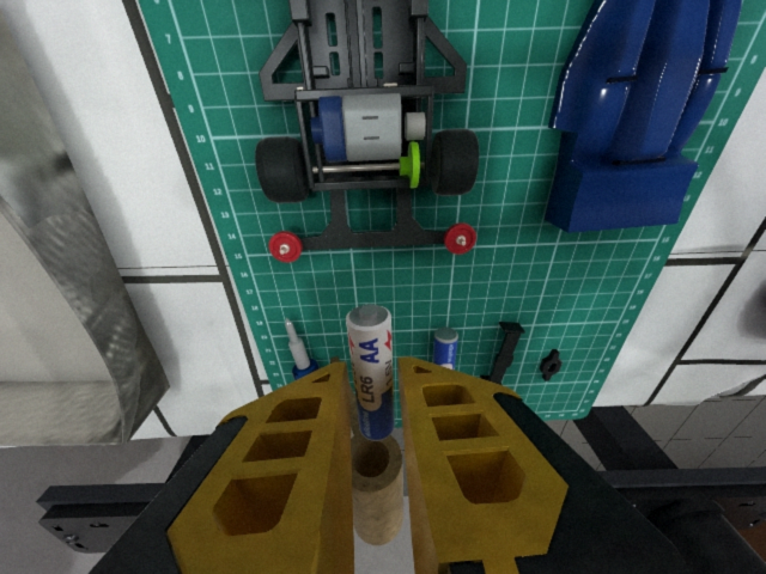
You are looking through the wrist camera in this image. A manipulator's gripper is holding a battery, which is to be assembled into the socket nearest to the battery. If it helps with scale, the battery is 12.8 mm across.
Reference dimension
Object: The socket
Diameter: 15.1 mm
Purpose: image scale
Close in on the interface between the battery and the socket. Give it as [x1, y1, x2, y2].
[270, 320, 470, 520]
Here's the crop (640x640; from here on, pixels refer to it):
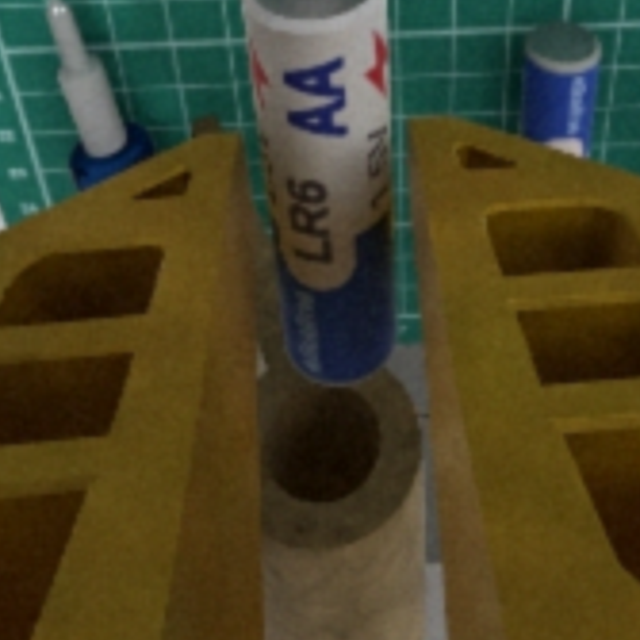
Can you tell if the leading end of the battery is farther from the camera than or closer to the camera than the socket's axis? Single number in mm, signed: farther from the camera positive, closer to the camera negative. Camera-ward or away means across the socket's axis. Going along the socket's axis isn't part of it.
-2
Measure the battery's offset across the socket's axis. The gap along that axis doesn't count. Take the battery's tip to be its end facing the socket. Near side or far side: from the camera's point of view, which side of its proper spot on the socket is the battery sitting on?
Near side
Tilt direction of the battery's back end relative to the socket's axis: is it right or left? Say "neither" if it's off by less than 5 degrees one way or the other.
neither
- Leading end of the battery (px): (341, 338)
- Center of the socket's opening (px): (322, 439)
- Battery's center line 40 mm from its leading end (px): (319, 64)
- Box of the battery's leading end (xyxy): [285, 290, 396, 392]
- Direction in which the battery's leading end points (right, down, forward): [0.04, 0.87, 0.48]
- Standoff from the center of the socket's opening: 23 mm
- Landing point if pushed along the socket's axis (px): (351, 452)
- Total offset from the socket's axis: 4 mm
